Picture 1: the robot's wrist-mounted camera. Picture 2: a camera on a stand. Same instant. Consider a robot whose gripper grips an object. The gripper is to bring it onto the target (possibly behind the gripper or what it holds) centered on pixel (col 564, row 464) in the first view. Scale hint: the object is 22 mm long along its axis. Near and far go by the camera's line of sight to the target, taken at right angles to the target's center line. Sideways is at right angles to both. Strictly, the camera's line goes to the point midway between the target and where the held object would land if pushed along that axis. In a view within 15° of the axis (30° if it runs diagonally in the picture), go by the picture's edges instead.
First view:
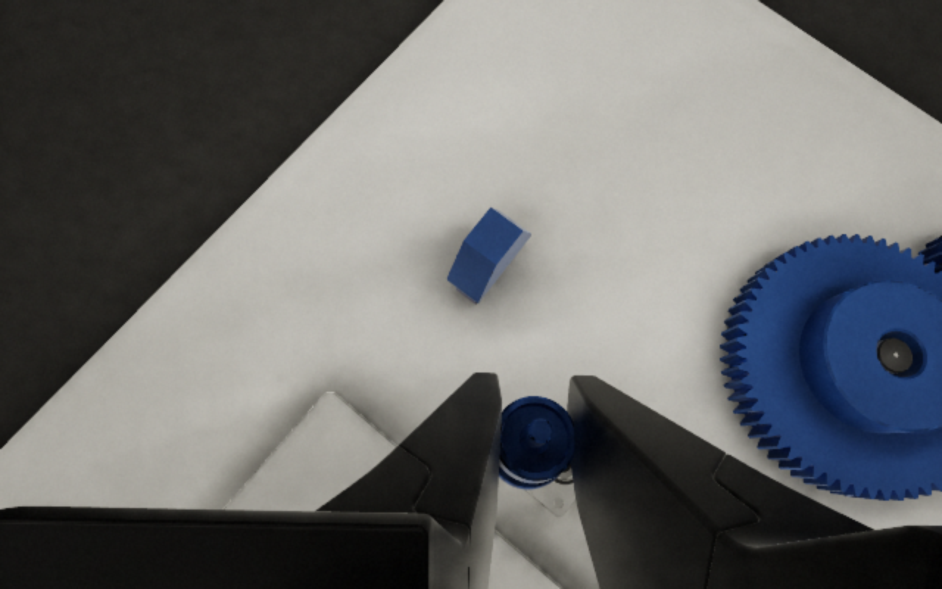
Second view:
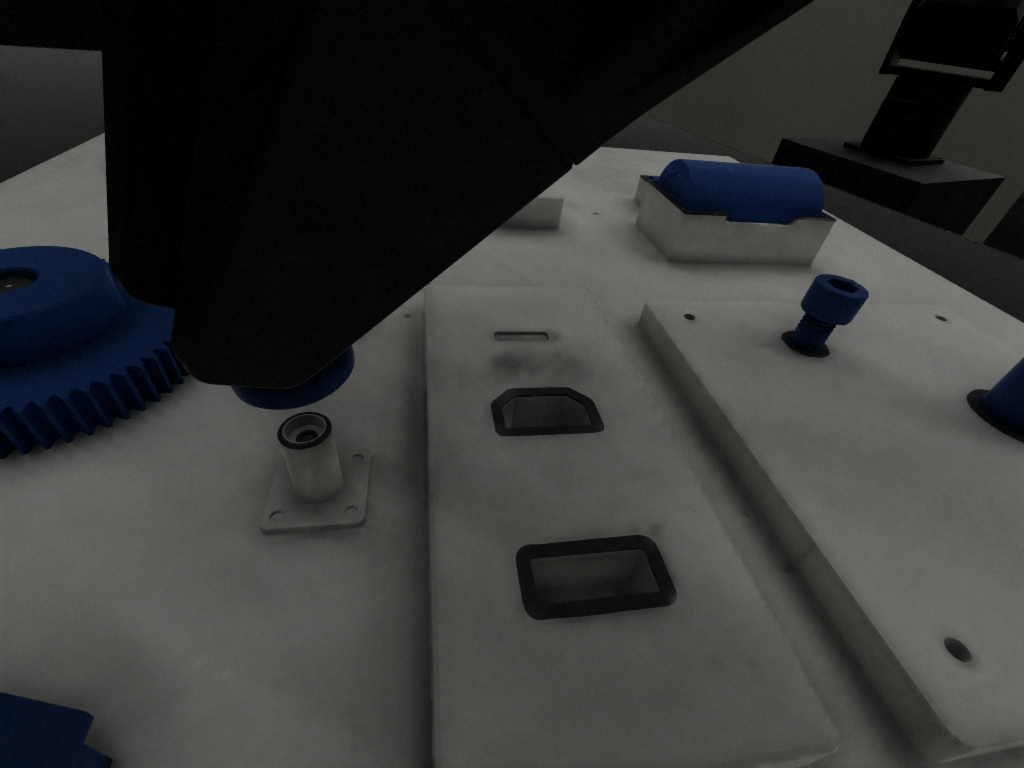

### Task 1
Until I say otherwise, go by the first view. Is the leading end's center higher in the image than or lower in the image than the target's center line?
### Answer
Higher

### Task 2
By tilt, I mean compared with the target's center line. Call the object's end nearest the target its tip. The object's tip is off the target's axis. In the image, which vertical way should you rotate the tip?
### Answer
Up

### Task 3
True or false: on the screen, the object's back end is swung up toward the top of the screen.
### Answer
True
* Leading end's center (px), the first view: [526, 448]
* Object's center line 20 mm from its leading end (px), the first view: [539, 432]
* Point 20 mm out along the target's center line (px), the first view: [584, 465]
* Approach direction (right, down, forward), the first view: [-0.03, 0.25, 0.97]
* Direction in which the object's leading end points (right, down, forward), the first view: [-0.02, 0.34, 0.94]
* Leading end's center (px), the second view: [295, 369]
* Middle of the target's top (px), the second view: [304, 428]
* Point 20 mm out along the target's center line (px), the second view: [277, 327]
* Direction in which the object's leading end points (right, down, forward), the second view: [-0.04, 0.71, 0.71]
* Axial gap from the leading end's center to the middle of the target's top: 20 mm
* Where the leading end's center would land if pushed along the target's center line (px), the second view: [322, 473]
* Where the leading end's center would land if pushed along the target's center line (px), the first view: [515, 449]

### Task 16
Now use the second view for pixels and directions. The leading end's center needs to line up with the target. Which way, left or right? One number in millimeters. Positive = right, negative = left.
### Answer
-1
